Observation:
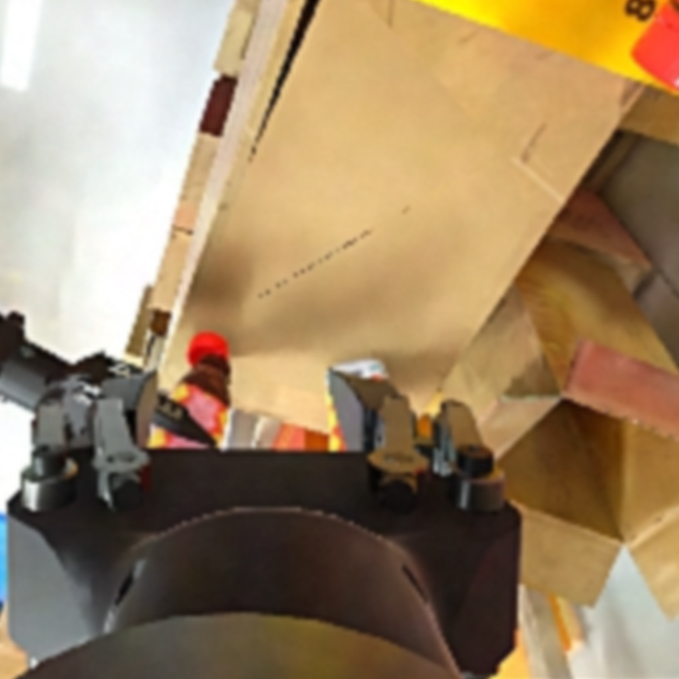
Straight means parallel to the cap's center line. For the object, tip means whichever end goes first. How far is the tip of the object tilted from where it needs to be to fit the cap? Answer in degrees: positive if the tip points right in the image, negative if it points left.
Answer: +10°
